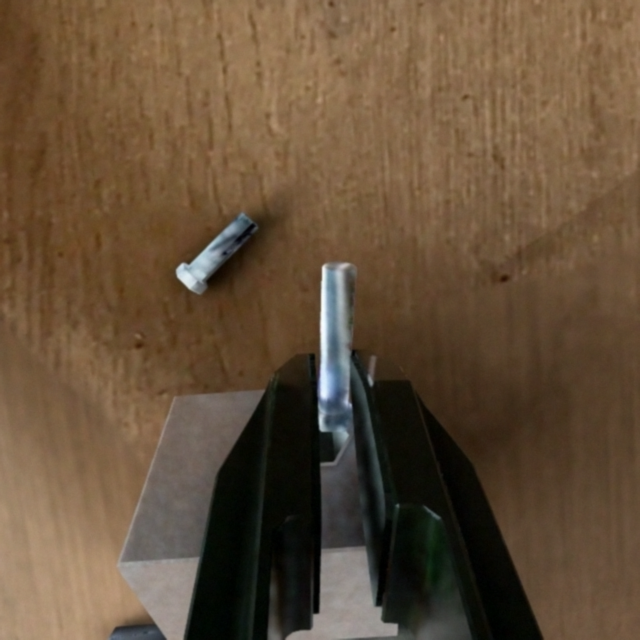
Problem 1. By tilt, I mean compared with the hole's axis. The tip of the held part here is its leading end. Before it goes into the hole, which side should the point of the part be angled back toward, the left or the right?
It should be angled back toward the right.

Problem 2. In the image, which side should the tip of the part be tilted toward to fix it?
Right

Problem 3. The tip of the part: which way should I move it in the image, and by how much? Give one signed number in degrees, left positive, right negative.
-7°

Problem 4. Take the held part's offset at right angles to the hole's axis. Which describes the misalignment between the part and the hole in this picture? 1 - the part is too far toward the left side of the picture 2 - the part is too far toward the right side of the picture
2

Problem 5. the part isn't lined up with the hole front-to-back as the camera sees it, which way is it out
back, away from the camera

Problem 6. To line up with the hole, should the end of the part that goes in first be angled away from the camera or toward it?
away

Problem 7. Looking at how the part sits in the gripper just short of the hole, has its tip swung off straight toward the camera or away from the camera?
Its tip has swung 12° toward the camera.
